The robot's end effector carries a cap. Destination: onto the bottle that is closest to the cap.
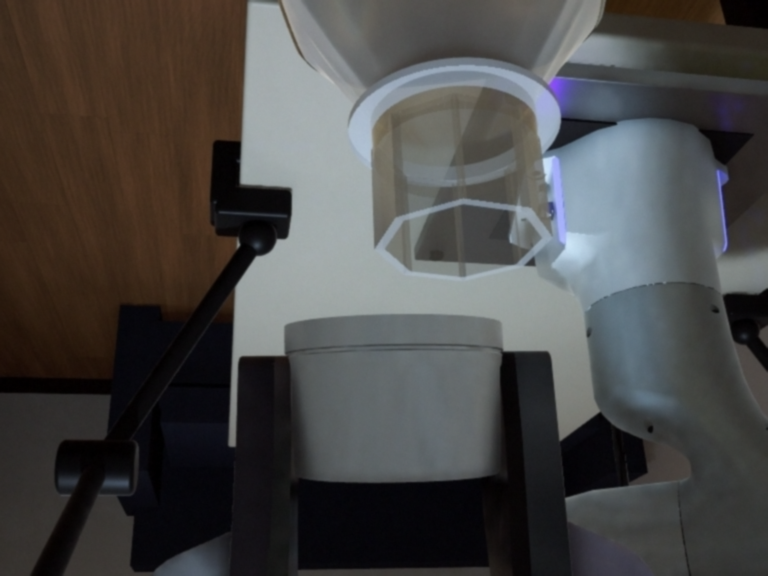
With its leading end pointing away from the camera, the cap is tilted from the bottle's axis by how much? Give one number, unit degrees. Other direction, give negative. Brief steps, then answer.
If it were straight, the cap would be seen about 68° from end-on
It's seen about 84° from end-on
Its rear end leans 84 - 68 = 16° farther from the camera, so its leading end points closer to the camera
Answer: -16
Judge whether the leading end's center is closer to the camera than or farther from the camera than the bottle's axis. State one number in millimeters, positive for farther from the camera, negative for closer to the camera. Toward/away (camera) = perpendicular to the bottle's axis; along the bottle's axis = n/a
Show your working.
Leading end at [392, 324], bottle at [462, 243]
Gap along the axis ≈ 11.1 mm
Pushed straight on, it lands at [390, 256]
Its miss has a component of 7.7 px farther from the camera
Scale that way ≈ 3.09 px/mm
Offset = 7.7 / 3.09 = 2.5 mm
Answer: 2.5
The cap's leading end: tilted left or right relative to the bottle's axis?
right
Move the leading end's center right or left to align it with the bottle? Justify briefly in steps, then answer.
Leading end at [392, 324], bottle at [462, 243]
Gap along the axis ≈ 11.1 mm
Pushed straight on, it lands at [390, 256]
Its miss has a component of 73.0 px left
Scale that way ≈ 6.79 px/mm
Offset = 73.0 / 6.79 = 10.8 mm
Answer: right
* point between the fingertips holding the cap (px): [393, 371]
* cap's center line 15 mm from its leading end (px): [395, 430]
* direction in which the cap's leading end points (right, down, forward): [-0.02, -0.99, 0.15]
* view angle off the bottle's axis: 63°
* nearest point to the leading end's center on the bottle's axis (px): [468, 313]
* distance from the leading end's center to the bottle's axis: 11.0 mm
